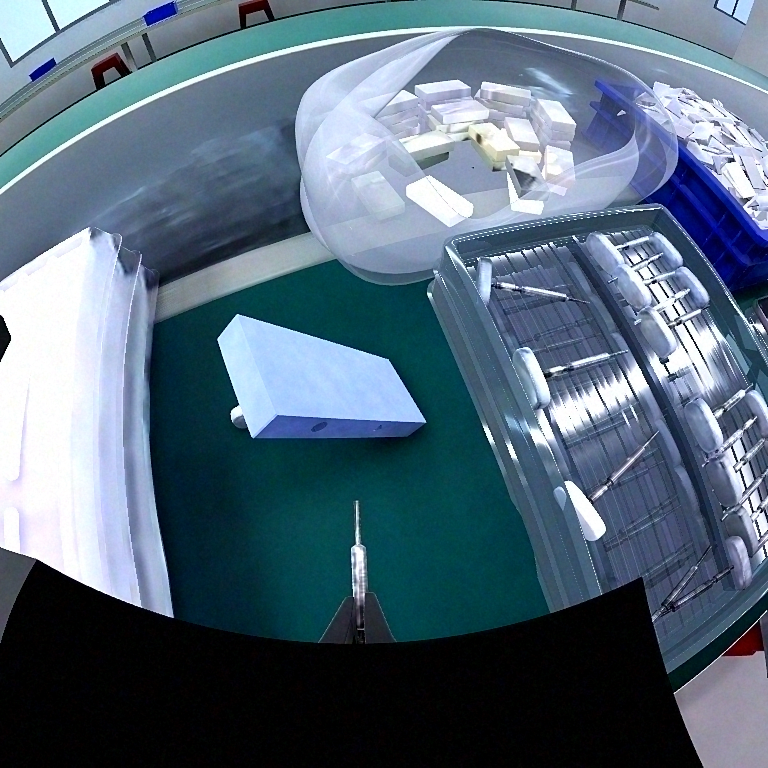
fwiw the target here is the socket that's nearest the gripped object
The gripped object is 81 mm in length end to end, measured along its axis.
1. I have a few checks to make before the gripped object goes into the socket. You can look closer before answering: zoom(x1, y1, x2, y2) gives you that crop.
zoom(240, 360, 460, 580)
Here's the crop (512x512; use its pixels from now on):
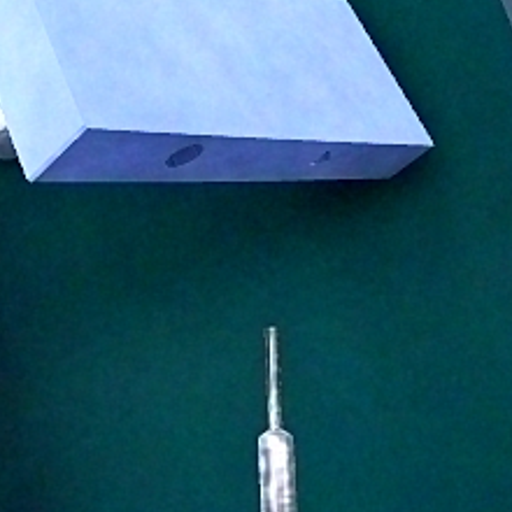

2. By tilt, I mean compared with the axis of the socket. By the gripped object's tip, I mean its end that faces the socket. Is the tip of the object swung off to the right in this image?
Yes.

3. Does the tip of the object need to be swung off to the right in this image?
No.

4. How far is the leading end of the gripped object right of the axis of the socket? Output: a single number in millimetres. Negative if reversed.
0.2
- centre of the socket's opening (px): (184, 155)
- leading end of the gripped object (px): (271, 326)
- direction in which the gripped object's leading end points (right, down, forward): [-0.06, -0.89, 0.46]
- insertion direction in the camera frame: [-0.47, -0.80, 0.38]
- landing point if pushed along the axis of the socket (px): (185, 155)
